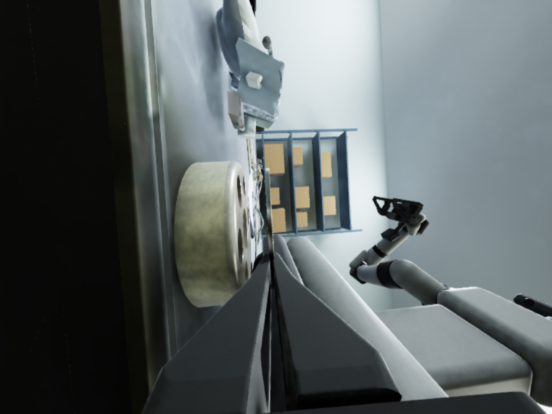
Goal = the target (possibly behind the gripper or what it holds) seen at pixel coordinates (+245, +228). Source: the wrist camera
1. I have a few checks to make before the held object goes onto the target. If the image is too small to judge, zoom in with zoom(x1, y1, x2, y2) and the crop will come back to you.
zoom(110, 110, 390, 390)
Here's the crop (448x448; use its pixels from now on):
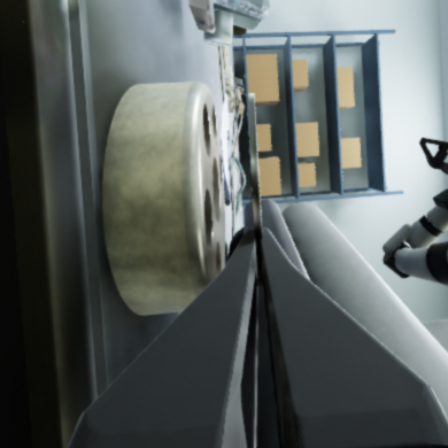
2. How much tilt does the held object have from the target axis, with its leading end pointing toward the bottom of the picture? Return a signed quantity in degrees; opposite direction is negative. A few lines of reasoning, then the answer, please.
Leading end at (254, 186)
10 mm back along its center line: (274, 185)
If it were straight, that would be at (274, 185)
The difference has a component of 0.2 px toward the bottom of the picture
At about 2.0 px/mm, that's 0.2 / 2.0 = 0.1 mm
Its tail end leans asin(0.1 / 10) = 1° that way, so its leading end points toward the top of the picture
Answer: -1
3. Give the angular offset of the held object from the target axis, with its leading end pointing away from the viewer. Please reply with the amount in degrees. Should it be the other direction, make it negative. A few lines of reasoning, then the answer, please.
If it were straight, the held object would be seen about 92° from end-on
It's seen about 89° from end-on
Its tail end leans 92 - 89 = 3° toward the viewer, so its leading end points away from the viewer
Answer: 3
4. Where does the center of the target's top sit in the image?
(216, 189)
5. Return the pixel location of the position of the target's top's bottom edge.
(222, 295)
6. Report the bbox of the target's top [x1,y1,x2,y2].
[200, 85, 225, 302]
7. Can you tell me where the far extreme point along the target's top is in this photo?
(224, 188)
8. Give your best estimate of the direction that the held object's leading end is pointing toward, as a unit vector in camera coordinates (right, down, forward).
[-1.00, 0.06, -0.03]
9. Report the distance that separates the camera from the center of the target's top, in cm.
14.1 cm
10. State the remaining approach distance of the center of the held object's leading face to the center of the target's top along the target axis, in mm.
18.8 mm
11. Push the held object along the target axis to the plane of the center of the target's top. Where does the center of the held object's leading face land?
(216, 189)
